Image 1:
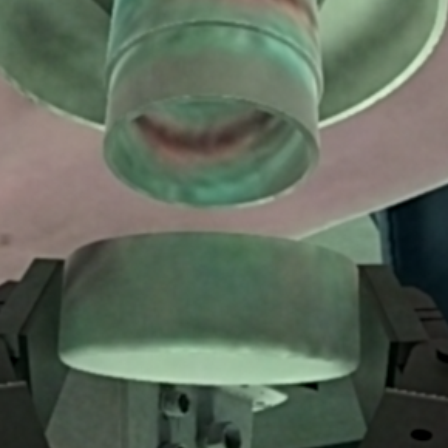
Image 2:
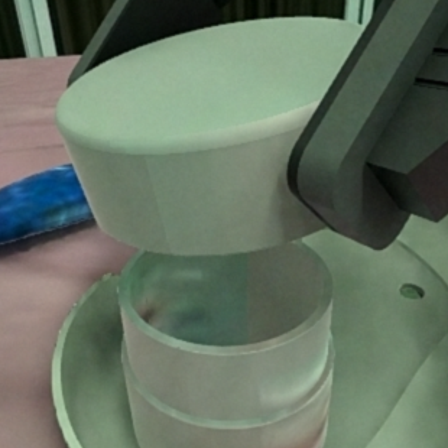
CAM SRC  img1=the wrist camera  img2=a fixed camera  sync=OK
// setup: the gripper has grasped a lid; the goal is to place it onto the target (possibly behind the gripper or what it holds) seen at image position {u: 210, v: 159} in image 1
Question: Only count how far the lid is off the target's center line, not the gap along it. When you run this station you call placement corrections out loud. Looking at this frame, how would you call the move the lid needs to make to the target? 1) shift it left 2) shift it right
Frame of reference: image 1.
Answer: 1
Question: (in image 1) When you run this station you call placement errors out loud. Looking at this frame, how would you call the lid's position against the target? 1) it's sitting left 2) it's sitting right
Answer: 2
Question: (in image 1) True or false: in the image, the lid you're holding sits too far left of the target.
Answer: False
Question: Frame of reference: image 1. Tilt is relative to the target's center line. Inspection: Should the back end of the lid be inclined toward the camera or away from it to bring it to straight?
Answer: The back end should be inclined 9° toward the camera.
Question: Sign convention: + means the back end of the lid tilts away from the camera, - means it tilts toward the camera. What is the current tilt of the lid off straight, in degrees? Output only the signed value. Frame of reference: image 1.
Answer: +9
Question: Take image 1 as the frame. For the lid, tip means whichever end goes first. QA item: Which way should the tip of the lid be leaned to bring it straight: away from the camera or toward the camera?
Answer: The tip should be leaned 9° away from the camera.
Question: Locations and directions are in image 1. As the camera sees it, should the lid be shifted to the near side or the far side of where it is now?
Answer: the far side
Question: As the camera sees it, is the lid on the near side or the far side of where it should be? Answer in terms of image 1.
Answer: the near side
